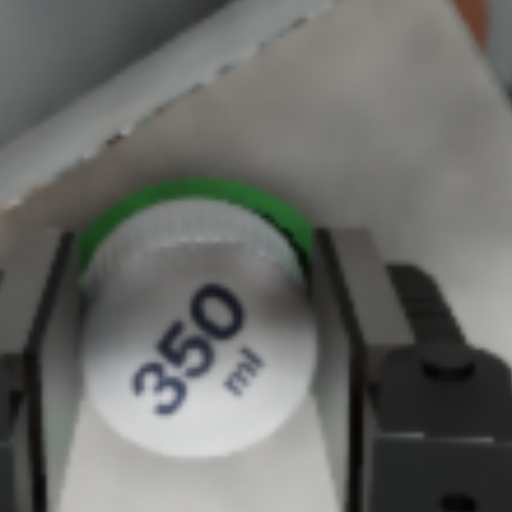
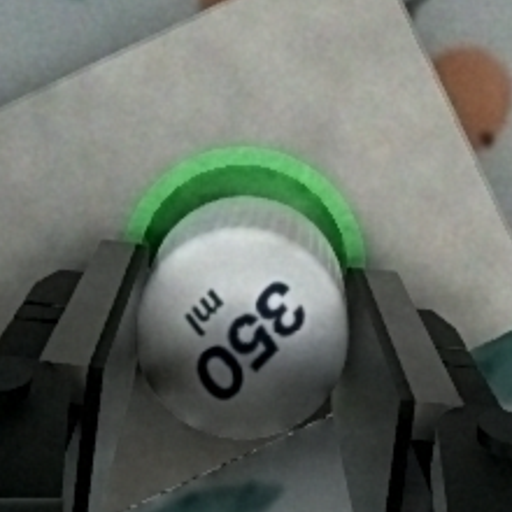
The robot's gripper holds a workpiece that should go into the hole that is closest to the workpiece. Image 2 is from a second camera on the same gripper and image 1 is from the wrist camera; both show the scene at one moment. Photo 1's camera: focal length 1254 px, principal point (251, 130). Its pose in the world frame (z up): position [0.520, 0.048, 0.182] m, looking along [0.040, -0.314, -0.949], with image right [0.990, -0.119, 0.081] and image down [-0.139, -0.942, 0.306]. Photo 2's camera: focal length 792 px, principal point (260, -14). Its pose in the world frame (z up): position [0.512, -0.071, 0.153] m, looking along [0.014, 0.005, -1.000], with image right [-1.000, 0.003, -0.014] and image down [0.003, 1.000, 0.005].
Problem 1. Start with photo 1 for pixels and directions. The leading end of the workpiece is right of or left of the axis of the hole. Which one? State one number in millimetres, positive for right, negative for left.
-0.7
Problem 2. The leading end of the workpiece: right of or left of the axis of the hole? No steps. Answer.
left
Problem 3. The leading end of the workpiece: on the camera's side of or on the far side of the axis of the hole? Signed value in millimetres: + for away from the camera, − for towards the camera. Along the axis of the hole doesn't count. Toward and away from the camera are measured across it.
-2.5
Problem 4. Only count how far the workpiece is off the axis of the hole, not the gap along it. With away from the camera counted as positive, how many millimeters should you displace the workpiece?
2.5 mm
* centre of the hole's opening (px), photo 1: (199, 313)
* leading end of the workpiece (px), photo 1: (193, 304)
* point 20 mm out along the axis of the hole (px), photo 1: (206, 388)
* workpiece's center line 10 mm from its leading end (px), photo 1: (197, 337)
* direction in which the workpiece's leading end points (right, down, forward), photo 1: [-0.09, -0.27, 0.96]
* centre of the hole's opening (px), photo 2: (242, 269)
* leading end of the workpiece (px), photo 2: (246, 291)
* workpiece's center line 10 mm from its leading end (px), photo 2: (242, 321)
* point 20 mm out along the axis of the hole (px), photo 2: (237, 325)
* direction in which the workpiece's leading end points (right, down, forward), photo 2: [0.03, -0.04, 1.00]
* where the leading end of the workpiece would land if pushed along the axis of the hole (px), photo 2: (246, 285)
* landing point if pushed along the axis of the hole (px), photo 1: (192, 296)
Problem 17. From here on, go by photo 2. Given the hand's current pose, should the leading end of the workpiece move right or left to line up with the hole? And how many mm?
left, 0.8 mm
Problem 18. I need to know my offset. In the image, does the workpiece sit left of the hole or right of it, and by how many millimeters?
Right of it, 0.8 mm
